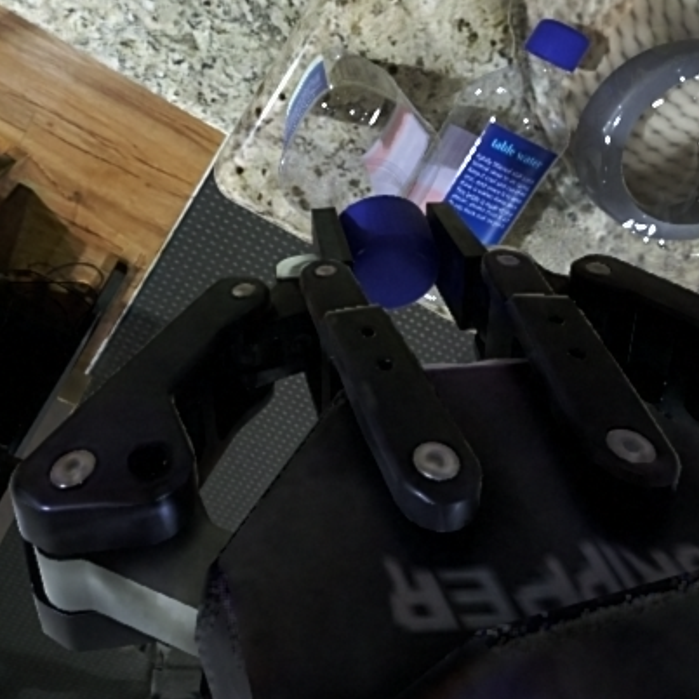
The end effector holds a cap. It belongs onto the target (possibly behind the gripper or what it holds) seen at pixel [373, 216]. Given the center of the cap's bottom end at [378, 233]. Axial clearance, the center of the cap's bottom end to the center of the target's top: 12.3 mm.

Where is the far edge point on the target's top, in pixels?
[382, 248]
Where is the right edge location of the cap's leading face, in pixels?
[426, 220]
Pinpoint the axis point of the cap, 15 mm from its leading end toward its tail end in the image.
[388, 267]
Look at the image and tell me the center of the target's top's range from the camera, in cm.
18.2 cm
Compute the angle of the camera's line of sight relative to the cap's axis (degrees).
42
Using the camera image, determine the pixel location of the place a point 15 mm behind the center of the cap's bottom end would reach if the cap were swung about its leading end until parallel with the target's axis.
[385, 257]
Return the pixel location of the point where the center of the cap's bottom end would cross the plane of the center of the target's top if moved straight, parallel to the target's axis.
[373, 217]
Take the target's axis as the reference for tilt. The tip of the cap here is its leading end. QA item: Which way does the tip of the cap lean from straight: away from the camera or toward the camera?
The tip leans 14° toward the camera.
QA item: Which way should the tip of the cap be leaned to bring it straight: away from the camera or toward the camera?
The tip should be leaned 14° away from the camera.
